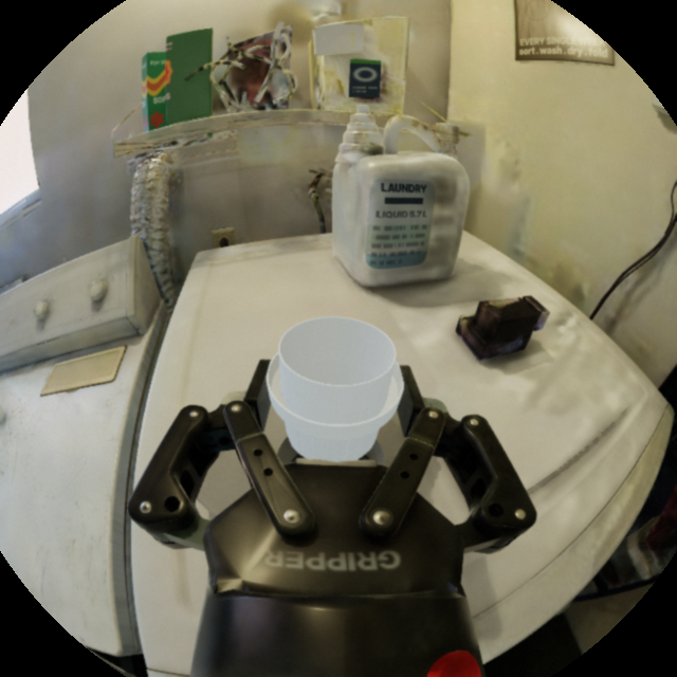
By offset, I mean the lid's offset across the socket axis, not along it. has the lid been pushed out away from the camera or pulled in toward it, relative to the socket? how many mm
pushed out away from the camera, 23 mm
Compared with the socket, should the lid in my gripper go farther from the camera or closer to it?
It should go closer to the camera.
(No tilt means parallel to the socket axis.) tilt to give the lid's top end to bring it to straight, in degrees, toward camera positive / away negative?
+6°
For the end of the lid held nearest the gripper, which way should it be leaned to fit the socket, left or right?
left
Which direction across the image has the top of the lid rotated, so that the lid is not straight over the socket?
Right
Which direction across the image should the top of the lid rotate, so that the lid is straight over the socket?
Left
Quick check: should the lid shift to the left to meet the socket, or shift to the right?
It should shift to the left.
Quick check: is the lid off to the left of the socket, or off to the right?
It's off to the right.
